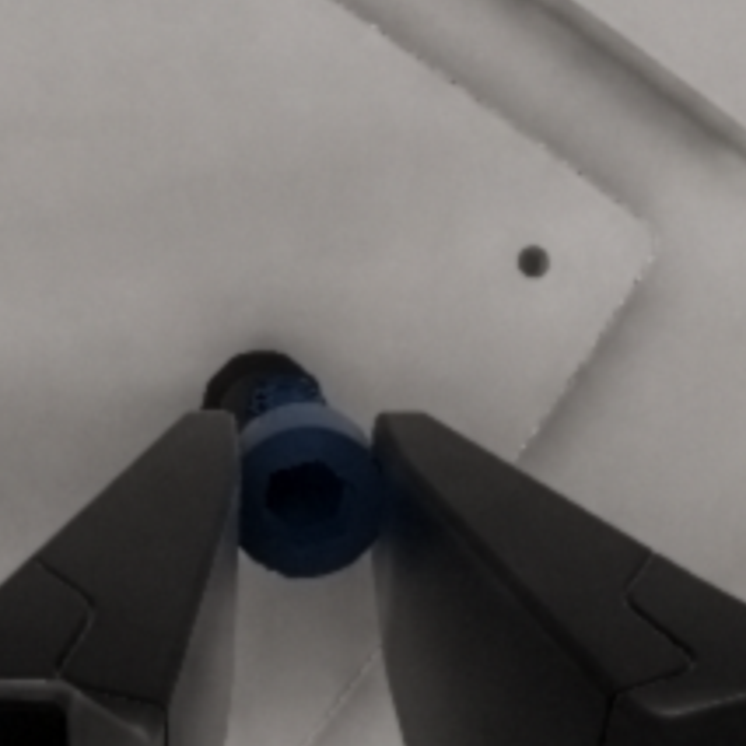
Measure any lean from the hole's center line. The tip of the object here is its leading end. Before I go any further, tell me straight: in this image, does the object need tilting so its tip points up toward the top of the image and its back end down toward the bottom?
No
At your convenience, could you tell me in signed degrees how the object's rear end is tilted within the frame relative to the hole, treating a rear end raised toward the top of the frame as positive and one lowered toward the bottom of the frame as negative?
-10.1°
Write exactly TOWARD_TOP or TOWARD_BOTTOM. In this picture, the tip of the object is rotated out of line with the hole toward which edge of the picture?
TOWARD_TOP
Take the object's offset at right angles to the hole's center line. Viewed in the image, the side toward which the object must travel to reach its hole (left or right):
Left
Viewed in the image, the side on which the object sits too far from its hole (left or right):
Right
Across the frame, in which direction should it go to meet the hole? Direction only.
left
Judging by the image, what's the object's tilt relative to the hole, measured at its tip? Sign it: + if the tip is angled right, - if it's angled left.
-1.8°
